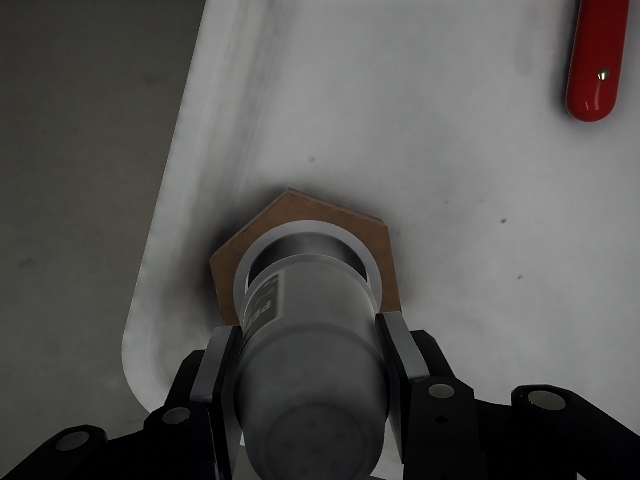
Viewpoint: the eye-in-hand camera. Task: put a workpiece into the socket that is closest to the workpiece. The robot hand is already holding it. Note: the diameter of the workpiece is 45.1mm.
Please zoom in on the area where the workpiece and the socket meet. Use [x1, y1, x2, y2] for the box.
[140, 130, 490, 480]
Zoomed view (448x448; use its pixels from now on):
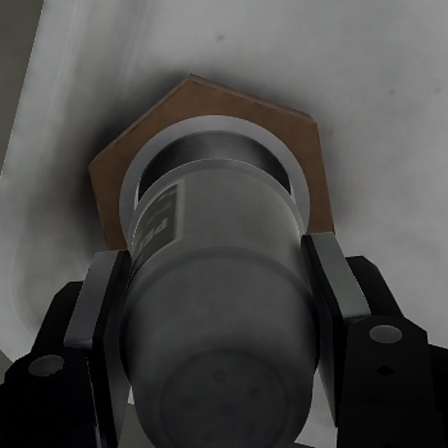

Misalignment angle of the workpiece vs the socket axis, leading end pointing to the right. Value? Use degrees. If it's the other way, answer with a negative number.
-1

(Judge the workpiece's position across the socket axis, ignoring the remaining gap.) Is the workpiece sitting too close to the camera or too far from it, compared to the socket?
Too far
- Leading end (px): (216, 242)
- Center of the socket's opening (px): (214, 209)
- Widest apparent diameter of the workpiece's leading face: 176 px
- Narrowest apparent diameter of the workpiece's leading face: 165 px
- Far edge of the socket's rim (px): (215, 285)
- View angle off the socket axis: 17°
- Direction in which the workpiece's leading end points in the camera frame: [-0.03, -0.21, 0.98]
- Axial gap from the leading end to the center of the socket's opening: 20.7 mm
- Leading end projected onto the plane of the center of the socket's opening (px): (216, 217)
